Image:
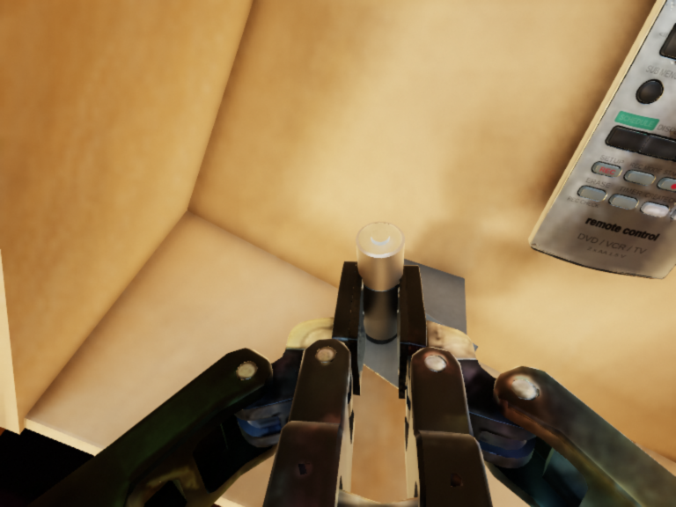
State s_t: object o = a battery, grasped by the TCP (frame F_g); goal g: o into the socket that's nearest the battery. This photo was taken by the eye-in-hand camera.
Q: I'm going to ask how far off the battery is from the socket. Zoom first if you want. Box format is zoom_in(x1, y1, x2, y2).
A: zoom_in(280, 230, 460, 410)
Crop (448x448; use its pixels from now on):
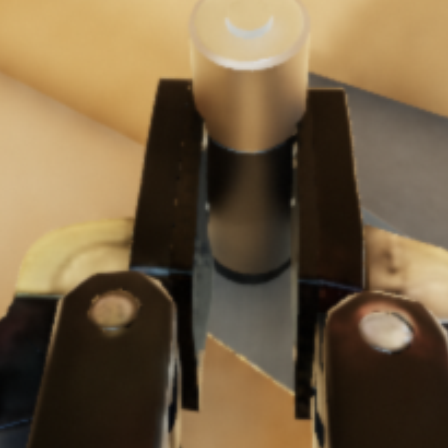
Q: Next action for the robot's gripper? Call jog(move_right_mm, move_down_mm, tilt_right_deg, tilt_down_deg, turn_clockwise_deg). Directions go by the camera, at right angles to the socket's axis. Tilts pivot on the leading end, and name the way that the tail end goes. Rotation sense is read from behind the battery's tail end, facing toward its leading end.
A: jog(-0.3, -0.3, -1, 23, 0)
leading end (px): (251, 233)
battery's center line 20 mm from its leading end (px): (250, 158)
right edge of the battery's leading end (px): (298, 233)
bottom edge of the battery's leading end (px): (253, 275)
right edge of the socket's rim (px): (300, 233)
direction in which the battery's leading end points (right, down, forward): [0.08, 0.64, 0.76]
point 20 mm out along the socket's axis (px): (247, 214)
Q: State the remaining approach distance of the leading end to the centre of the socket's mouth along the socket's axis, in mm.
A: Can't tell exactly from nearly end-on: probably 0 to 17 mm. A look from the side would settle it.
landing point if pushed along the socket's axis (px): (251, 235)
